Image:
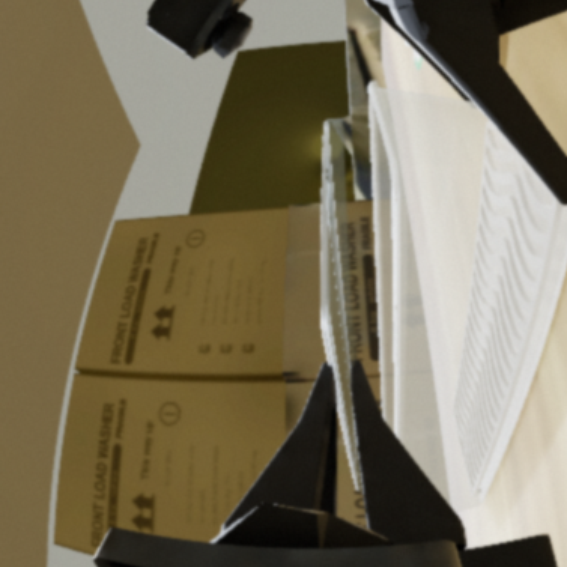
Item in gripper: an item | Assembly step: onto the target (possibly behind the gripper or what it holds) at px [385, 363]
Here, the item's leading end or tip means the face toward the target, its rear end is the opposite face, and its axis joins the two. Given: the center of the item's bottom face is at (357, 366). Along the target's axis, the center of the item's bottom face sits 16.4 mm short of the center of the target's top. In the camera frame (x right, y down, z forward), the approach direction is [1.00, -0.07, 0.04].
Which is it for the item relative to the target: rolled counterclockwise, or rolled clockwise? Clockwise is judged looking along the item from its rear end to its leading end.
Clockwise

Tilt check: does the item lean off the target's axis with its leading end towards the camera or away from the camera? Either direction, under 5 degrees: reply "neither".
neither

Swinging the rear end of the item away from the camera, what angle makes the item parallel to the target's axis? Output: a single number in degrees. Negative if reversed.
1

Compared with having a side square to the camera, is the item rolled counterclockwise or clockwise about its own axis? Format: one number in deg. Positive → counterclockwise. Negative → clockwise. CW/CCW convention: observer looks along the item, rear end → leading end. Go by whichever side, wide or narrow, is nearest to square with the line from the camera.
26
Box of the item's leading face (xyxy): [342, 112, 366, 491]
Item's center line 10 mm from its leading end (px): (341, 366)
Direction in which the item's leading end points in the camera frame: [1.00, -0.05, 0.05]
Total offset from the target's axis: 31.6 mm
